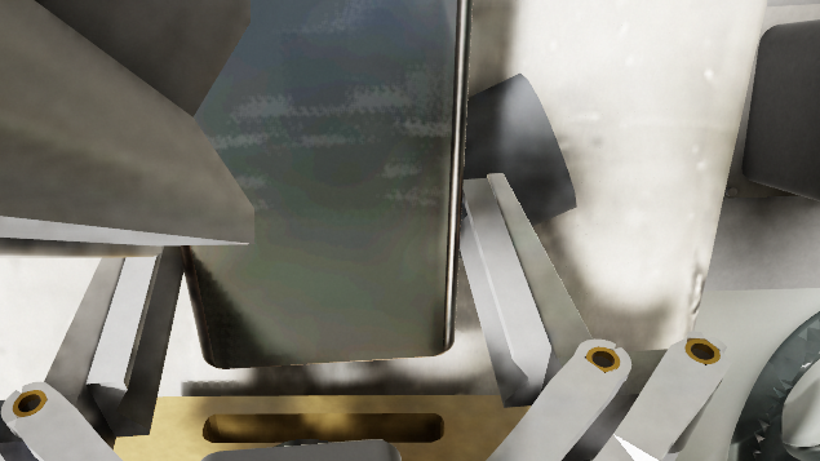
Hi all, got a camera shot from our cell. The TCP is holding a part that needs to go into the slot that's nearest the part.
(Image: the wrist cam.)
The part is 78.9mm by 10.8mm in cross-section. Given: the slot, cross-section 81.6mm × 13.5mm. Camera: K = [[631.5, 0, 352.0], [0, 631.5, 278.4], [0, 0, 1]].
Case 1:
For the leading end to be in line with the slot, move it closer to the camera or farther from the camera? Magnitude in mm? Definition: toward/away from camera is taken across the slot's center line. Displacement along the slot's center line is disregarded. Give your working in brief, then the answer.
Leading end at (329, 355), slot at (322, 427)
Gap along the axis ≈ 28.4 mm
Pushed straight in, it lands at (335, 420)
Its miss has a component of 5.6 px farther from the camera
Scale that way ≈ 2.12 px/mm
Offset = 5.6 / 2.12 = 2.6 mm
Final answer: 2.6 mm closer

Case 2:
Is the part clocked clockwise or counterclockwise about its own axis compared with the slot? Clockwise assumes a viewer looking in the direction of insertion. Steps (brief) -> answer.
Across its leading end, its midline runs from (209, 362) to (449, 347)
Matched to the slot, that would run from (211, 356) to (450, 354)
So it's rolled about 5° counterclockwise
Final answer: Counterclockwise

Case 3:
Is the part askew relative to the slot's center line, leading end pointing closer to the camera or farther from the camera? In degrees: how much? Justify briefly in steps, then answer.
Leading end at (329, 355)
50 mm back along its center line: (318, 213)
If it were straight, that would be at (317, 211)
The difference has a component of 1.0 px closer to the camera
At about 1.57 px/mm, that's 1.0 / 1.57 = 0.6 mm
Its tail end leans asin(0.6 / 50) = 1° that way, so its leading end points farther from the camera
Final answer: 1° farther
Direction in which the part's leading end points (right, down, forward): [0.04, 0.84, 0.53]
